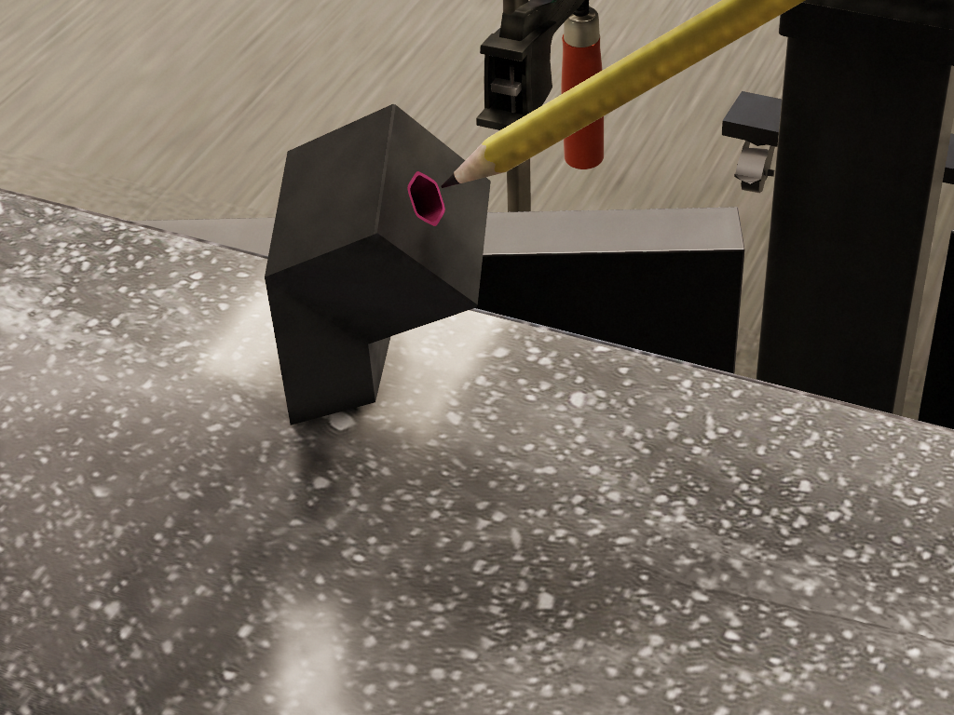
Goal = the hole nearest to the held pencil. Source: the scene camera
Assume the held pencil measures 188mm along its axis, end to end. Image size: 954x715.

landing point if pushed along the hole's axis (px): (430, 191)
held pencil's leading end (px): (441, 187)
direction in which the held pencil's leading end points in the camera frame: [-0.80, 0.41, 0.43]
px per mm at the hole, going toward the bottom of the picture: 5.3
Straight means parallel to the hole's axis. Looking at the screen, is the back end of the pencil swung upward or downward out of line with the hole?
upward
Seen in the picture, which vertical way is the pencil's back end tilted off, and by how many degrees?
Up, 8°
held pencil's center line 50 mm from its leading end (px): (666, 56)
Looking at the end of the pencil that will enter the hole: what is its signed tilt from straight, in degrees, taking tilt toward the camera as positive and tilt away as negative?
11°
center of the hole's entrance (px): (426, 198)
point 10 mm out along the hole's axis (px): (467, 182)
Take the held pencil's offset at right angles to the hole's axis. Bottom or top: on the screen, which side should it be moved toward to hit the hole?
bottom
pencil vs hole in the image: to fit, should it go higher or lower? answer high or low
low
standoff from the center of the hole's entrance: 3 mm
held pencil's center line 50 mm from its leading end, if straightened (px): (663, 98)
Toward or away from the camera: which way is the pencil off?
Away from the camera
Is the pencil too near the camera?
No
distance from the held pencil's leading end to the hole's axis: 2 mm
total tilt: 13 degrees
